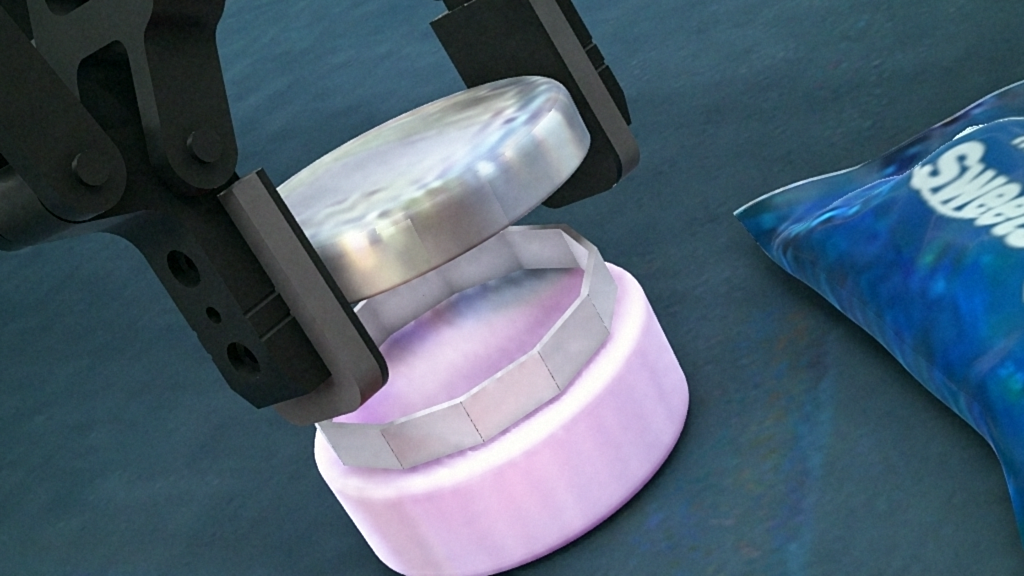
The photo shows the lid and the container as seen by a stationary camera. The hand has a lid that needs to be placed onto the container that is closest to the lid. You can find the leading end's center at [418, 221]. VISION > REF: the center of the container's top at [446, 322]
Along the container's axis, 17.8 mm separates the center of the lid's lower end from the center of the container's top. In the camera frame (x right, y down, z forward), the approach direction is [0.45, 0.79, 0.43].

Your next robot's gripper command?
Swing the lid's rear end 2.4° left and 8.3° toward the camera, pivoting on its leading end. Shift the lid 0.42 cm left. Then push it straight on.
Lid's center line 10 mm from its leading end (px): [390, 166]
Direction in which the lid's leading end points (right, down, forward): [0.44, 0.85, 0.29]
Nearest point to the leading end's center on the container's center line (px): [395, 234]
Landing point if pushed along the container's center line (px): [470, 310]
